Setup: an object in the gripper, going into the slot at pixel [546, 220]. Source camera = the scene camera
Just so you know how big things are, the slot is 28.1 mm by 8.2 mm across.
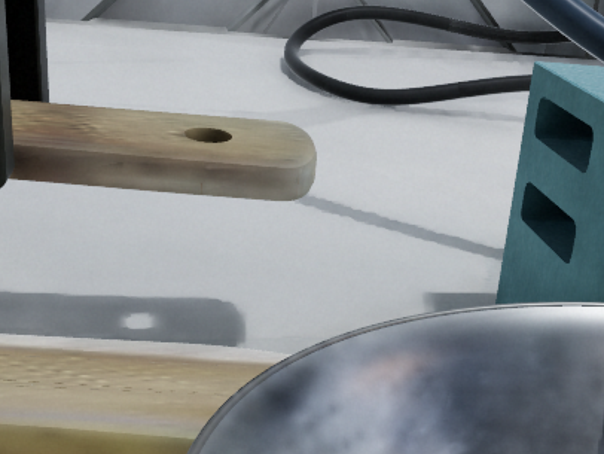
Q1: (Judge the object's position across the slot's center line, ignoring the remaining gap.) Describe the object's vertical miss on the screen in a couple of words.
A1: Too far up
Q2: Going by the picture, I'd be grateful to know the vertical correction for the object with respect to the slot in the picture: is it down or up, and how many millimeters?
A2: Down, 9 mm
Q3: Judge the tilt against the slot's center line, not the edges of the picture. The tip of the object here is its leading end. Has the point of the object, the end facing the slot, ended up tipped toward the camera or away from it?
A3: Toward the camera
